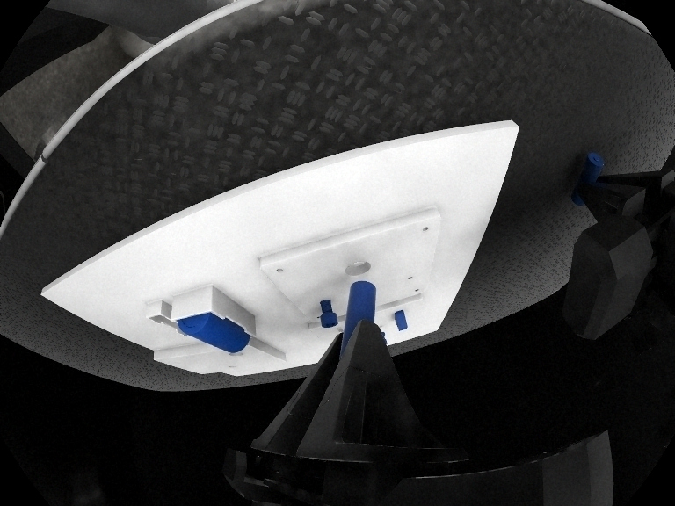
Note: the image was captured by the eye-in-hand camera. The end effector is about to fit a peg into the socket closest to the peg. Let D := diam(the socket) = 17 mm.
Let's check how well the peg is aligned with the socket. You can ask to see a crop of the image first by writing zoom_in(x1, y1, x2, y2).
zoom_in(330, 230, 440, 340)
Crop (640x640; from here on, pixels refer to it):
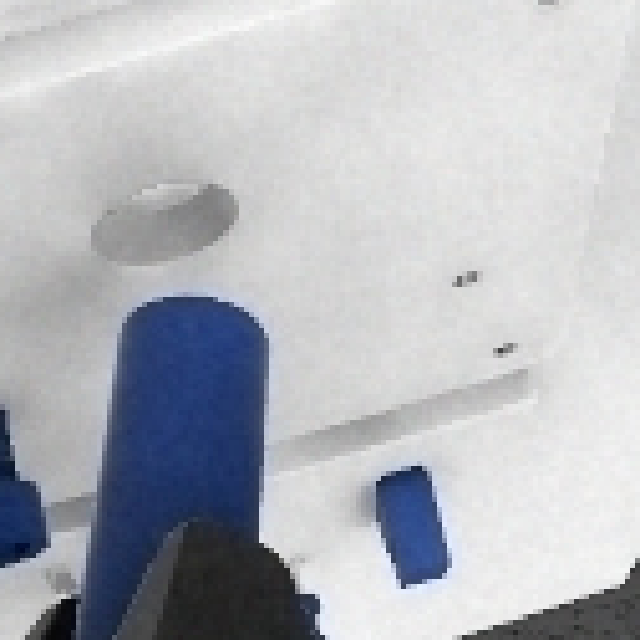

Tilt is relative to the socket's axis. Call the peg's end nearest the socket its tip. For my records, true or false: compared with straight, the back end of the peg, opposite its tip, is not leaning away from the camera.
True

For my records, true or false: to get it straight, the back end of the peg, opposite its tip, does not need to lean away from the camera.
False

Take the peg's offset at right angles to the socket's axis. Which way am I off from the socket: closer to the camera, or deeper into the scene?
Closer to the camera.

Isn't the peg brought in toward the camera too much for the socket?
Yes

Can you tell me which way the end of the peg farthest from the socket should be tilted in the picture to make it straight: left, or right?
Right

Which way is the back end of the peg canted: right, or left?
It's canted left.

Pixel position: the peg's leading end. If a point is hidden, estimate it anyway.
x=194, y=343

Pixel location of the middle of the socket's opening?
x=165, y=226

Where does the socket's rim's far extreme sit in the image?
x=174, y=261

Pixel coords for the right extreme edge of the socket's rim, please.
x=238, y=206

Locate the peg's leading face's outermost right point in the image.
x=269, y=337

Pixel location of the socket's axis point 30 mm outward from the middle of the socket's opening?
x=230, y=469

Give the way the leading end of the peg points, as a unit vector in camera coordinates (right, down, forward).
[0.14, -0.67, 0.73]

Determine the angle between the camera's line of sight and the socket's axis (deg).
61

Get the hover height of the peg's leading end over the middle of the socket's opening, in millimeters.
17.7

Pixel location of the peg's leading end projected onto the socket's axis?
x=202, y=365

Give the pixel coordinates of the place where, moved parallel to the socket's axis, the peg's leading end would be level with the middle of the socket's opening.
x=155, y=201

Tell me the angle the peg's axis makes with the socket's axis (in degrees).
23
